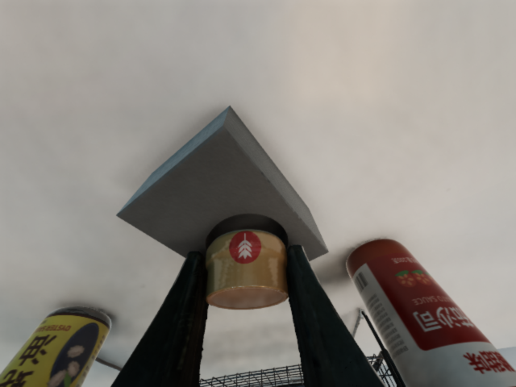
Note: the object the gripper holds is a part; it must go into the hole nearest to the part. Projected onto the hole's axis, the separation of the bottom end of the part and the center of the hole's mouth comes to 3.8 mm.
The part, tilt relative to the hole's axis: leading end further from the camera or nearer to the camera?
nearer

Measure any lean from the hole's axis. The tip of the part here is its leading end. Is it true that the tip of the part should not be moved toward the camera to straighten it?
Yes

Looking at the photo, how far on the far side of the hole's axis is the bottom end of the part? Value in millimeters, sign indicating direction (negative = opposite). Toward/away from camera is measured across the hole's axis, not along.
-1.6

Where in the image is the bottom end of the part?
(247, 249)

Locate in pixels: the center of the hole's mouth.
(247, 245)

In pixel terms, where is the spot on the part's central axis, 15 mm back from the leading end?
(247, 283)

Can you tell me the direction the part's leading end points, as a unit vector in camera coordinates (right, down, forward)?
[-0.05, -0.72, 0.69]

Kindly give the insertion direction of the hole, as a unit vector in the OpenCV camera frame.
[-0.06, -0.56, 0.83]

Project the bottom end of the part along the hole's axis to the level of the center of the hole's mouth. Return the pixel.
(246, 243)

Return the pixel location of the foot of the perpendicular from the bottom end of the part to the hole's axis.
(247, 251)
